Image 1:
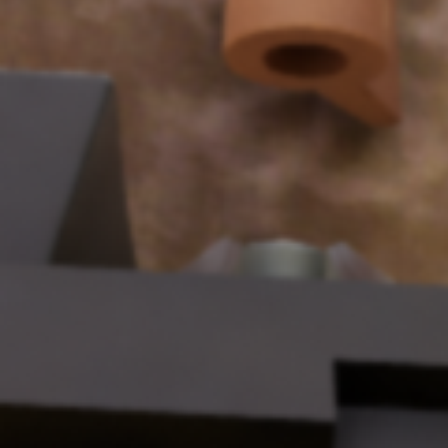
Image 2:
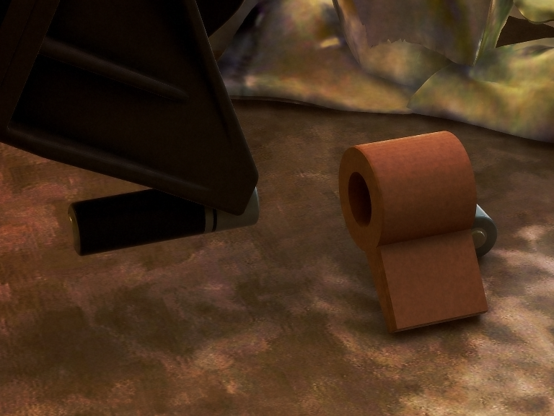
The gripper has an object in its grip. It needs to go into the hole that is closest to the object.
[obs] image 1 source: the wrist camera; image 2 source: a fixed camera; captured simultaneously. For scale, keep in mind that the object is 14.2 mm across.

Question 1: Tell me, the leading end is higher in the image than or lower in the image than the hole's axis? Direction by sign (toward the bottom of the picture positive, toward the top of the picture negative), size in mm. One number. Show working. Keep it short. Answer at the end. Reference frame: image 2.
Leading end at [255, 197], hole at [359, 199]
Gap along the axis ≈ 28.9 mm
Pushed straight in, it lands at [354, 180]
Its miss has a component of 20.1 px toward the top of the picture
Scale that way ≈ 3.68 px/mm
Offset = 20.1 / 3.68 = 5.5 mm
Answer: -5.5

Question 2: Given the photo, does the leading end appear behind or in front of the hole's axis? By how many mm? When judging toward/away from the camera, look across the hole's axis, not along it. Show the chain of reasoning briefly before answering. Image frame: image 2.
Image 2: leading end at [255, 197], hole at [359, 199]
Image 1: leading end at [284, 243], hole at [305, 60]
Let g be the gap along the axis, d the offset away from image 2's camera, and s the offset downward in image 2
s ≈ -5.4 mm
In image 2 it looks 27.3 mm out along the axis: 0.93 g + 0.37 d = 27.3
In image 1 it looks -2.9 mm across the axis (right is positive): -0.95 d + 0.3 s = -2.9
Solving: g = 28.8 mm, d = 1.3 mm
Answer: Behind, 1.3 mm
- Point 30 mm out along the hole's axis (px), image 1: [302, 260]
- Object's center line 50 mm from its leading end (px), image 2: [72, 230]
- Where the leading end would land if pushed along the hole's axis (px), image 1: [288, 49]
